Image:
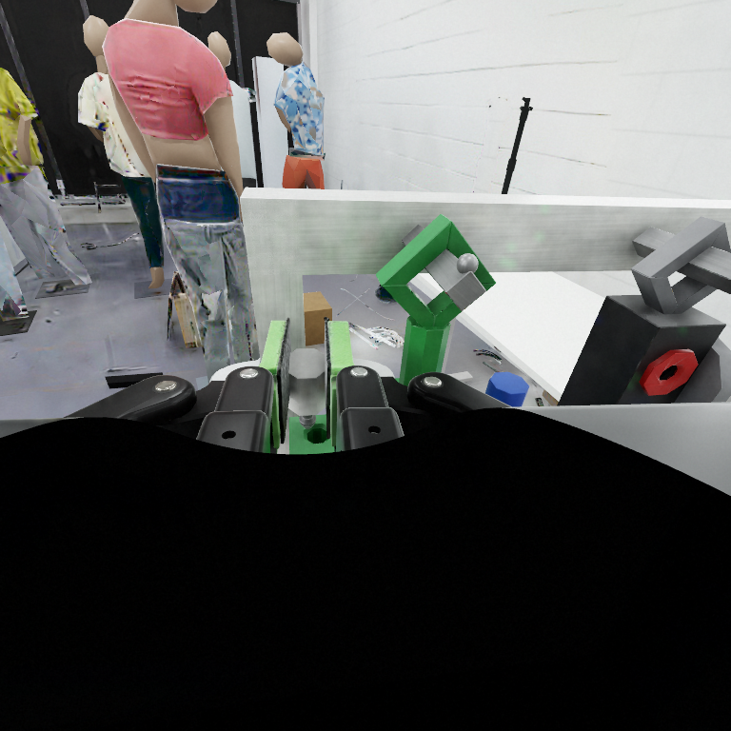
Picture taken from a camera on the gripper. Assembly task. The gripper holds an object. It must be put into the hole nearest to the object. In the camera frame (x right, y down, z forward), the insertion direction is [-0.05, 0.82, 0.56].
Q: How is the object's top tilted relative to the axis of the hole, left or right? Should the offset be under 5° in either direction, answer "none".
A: none
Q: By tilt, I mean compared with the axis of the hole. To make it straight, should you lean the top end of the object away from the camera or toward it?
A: away
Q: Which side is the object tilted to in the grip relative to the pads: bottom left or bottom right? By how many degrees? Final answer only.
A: 0°
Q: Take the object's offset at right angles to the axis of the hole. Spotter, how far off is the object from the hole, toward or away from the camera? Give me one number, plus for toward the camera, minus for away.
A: -2 mm
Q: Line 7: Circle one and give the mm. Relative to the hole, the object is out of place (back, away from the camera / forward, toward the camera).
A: Back, away from the camera, 2 mm
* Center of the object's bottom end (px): (307, 426)
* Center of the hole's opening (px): (317, 433)
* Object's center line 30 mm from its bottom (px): (306, 377)
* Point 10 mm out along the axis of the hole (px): (317, 416)
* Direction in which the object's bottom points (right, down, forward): [-0.09, 0.71, 0.69]
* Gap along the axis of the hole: 3 mm
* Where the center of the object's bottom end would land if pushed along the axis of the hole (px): (308, 430)
